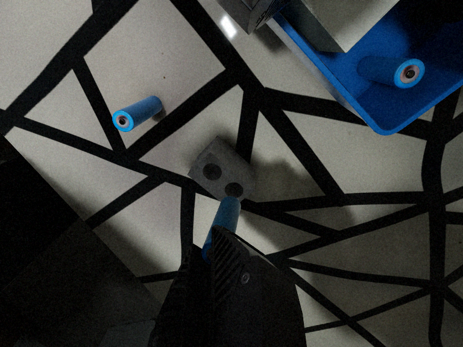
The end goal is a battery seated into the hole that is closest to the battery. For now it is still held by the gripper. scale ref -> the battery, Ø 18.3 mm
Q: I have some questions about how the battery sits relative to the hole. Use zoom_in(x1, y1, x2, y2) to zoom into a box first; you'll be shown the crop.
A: zoom_in(170, 150, 290, 270)
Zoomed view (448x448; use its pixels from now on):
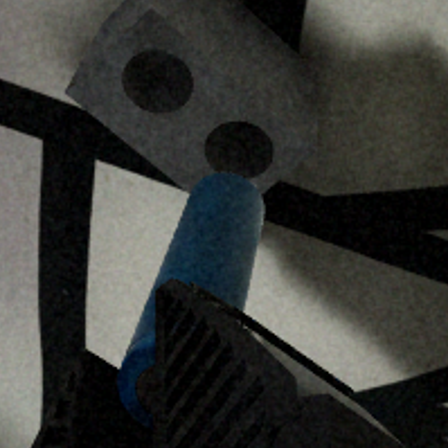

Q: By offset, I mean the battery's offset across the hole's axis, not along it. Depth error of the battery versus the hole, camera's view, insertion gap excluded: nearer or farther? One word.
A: nearer

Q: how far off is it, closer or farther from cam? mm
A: closer, 7.2 mm

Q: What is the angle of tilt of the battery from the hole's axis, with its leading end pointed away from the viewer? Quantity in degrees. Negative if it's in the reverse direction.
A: +9
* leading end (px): x=226, y=206
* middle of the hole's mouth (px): x=238, y=151
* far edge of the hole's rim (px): x=234, y=179
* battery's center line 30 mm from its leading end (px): x=206, y=273
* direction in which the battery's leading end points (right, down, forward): [0.13, -0.33, 0.94]
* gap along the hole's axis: 35.2 mm
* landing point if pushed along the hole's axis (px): x=239, y=128
